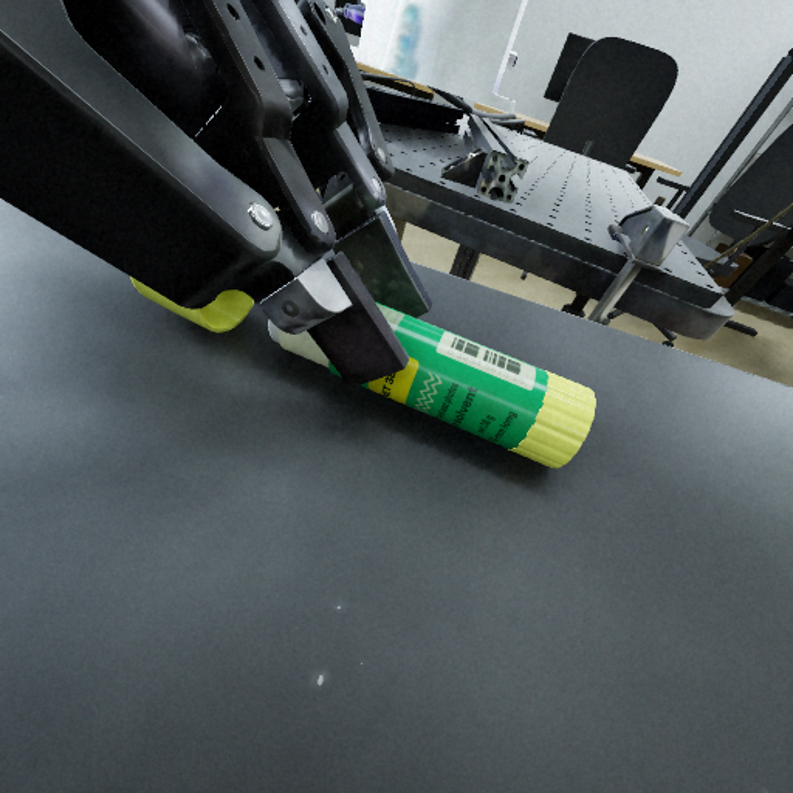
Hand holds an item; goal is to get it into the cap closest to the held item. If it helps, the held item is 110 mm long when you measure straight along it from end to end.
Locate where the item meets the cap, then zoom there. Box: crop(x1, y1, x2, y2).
crop(110, 30, 570, 490)
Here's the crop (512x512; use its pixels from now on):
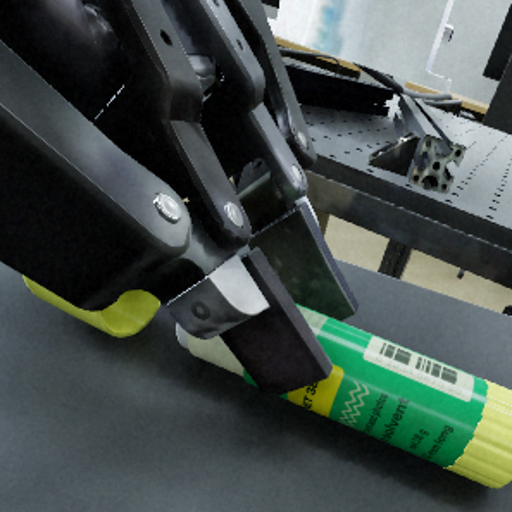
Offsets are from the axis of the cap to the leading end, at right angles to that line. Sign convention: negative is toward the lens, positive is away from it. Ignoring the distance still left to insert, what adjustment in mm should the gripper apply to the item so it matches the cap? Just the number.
-6.8
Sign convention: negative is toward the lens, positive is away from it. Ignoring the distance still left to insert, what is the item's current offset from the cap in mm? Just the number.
6.8
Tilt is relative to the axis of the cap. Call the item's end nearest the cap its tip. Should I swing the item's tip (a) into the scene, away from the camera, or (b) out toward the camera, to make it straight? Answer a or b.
a
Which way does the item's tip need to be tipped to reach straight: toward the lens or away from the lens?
Away from the lens, by 3°.
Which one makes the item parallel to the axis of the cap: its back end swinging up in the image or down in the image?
down
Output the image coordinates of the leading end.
(197, 312)
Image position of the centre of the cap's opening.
(133, 293)
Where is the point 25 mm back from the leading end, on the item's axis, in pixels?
(264, 341)
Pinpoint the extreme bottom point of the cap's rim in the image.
(116, 332)
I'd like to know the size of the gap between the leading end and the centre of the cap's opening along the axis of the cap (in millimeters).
18.9 mm
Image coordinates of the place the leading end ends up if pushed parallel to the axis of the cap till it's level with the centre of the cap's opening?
(150, 290)
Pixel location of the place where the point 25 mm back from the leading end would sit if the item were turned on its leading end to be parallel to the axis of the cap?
(262, 344)
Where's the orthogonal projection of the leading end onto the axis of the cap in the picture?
(182, 317)
